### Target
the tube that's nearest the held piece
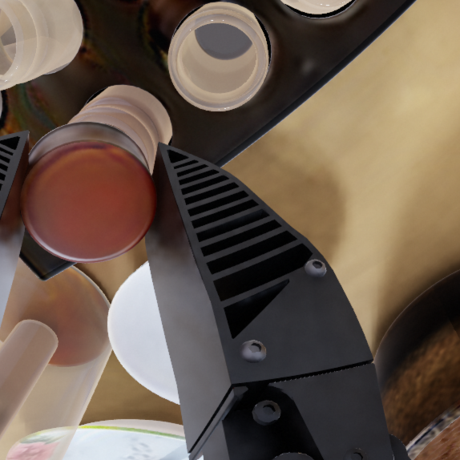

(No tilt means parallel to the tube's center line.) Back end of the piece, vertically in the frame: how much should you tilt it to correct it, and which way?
3°, down
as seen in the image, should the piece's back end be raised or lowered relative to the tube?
it should be lowered.
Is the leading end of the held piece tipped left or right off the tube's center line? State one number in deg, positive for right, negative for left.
-19
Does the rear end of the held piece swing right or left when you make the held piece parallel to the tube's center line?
Left
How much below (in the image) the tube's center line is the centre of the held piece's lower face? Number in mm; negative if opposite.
0.4
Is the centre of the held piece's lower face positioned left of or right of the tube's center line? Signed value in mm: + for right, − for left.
0.2
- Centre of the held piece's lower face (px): (86, 181)
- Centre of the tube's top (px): (100, 161)
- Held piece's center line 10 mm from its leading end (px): (87, 197)
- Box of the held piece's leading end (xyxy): [22, 120, 150, 237]
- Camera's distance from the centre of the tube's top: 13.0 cm
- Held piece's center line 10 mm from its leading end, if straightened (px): (72, 198)
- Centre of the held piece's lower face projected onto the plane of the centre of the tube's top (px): (101, 163)
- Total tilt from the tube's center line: 20 degrees
